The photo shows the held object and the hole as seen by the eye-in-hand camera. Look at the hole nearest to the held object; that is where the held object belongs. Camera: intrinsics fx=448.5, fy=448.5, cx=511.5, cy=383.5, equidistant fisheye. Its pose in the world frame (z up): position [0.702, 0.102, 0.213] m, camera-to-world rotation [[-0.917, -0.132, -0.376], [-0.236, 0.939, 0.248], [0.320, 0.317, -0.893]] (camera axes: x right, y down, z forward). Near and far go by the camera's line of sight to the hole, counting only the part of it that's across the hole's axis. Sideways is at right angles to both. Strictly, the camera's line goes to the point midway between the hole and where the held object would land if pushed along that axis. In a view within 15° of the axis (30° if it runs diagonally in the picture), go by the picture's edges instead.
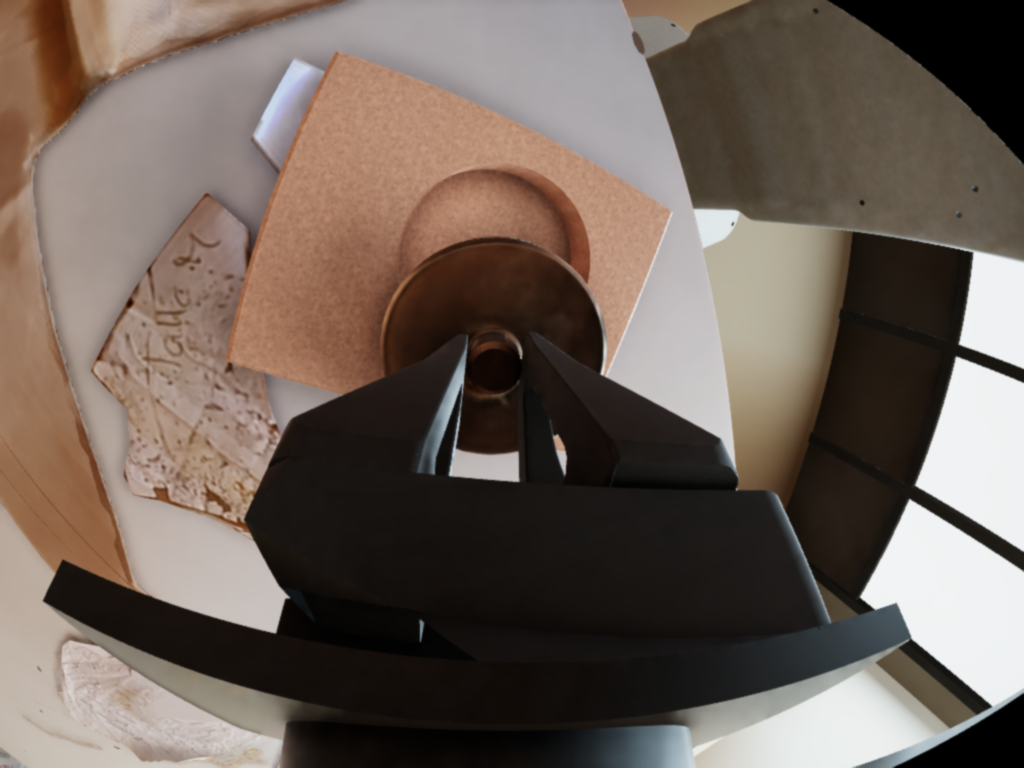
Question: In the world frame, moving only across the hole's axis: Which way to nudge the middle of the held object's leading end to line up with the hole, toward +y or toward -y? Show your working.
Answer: Move toward the bottom of the picture ≈ -24.5 mm, along [0.25, 0.97, 0.00]
Move away from the viewer ≈ -6.9 mm, along [-0.97, 0.25, 0.00]
y: -24.5 × 0.97 + -6.9 × 0.25 = -25.5 mm
Final answer: -y

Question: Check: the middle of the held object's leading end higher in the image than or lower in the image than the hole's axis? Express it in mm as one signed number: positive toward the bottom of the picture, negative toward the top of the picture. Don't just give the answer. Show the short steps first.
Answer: Leading end at (493, 342), hole at (499, 263)
Gap along the axis ≈ 11.5 mm
Pushed straight in, it lands at (484, 335)
Its miss has a component of 71.0 px toward the bottom of the picture
Scale that way ≈ 2.9 px/mm
Offset = 71.0 / 2.9 = 24.5 mm
Final answer: 24.5

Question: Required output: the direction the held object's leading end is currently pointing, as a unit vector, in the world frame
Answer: [-0.26, -0.09, -0.96]

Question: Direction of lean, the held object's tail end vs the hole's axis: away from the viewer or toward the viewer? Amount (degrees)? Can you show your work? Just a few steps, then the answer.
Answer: Leading end at (493, 342)
20 mm back along its center line: (494, 361)
If it were straight, that would be at (513, 359)
The difference has a component of 15.1 px toward the viewer
At about 3.25 px/mm, that's 15.1 / 3.25 = 4.6 mm
Its tail end leans asin(4.6 / 20) = 13° that way, so its leading end points away from the viewer
Final answer: Toward, 13°

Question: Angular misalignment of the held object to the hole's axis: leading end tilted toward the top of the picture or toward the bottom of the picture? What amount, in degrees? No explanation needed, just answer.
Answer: Up, 9°

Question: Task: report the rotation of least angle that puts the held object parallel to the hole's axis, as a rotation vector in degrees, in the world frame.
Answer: [5, -15, 0]

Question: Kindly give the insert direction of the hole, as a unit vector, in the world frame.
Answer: [0.00, 0.00, -1.00]

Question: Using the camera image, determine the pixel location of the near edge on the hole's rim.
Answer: (408, 216)

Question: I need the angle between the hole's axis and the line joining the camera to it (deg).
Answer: 18°

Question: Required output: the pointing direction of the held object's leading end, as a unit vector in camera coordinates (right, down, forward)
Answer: [-0.05, -0.35, 0.93]

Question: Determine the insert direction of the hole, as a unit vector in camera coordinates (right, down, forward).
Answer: [-0.32, -0.32, 0.89]

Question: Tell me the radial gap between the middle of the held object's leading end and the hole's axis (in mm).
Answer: 25.5 mm
